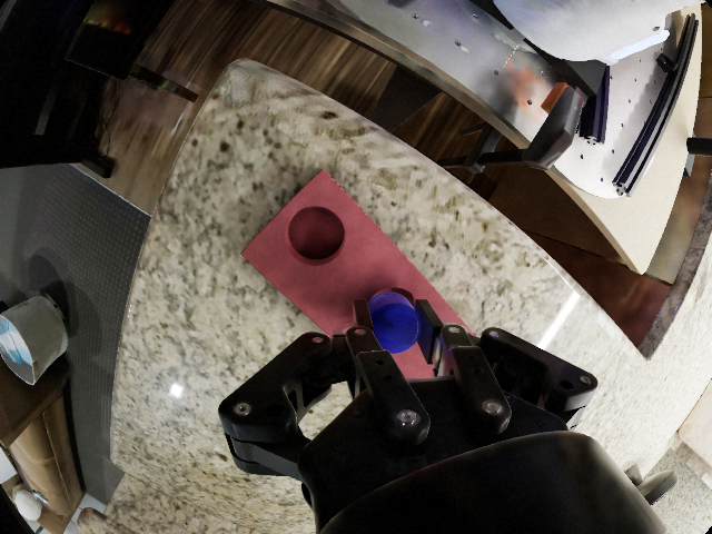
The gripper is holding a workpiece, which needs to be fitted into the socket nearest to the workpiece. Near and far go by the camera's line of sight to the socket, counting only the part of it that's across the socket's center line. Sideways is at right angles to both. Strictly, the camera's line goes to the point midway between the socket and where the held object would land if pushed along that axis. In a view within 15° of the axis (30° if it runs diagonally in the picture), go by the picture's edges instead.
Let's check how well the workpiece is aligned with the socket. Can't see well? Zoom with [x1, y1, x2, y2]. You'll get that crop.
[330, 260, 450, 380]
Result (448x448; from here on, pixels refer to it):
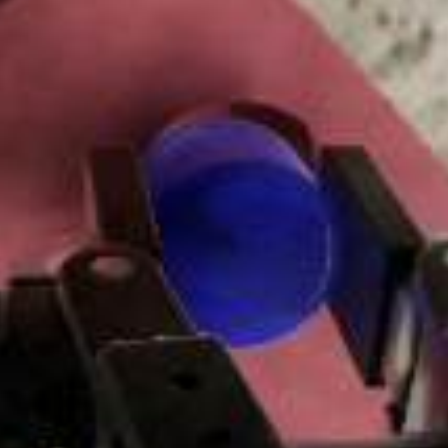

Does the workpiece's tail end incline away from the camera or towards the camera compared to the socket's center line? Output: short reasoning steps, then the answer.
If it were straight, the workpiece would be seen about 27° from end-on
It's seen about 22° from end-on
Its tail end leans 27 - 22 = 5° towards the camera, so its leading end points away from the camera
So: Towards

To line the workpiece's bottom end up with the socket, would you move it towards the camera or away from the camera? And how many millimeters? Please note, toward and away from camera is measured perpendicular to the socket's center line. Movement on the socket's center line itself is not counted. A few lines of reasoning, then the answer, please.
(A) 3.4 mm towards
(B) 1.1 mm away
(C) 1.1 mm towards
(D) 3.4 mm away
Leading end at [216, 208], socket at [232, 197]
Gap along the axis ≈ 8.0 mm
Pushed straight in, it lands at [208, 188]
Its miss has a component of 18.1 px towards the camera
Scale that way ≈ 5.31 px/mm
Offset = 18.1 / 5.31 = 3.4 mm
So: D

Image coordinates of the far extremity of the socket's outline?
[266, 278]

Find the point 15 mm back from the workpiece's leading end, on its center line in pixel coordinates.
[233, 242]

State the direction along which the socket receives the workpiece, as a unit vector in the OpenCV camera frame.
[-0.07, -0.28, 0.96]

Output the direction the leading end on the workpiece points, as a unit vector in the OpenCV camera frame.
[-0.06, -0.18, 0.98]

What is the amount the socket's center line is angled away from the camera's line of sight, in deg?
27

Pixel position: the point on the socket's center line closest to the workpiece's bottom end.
[241, 218]
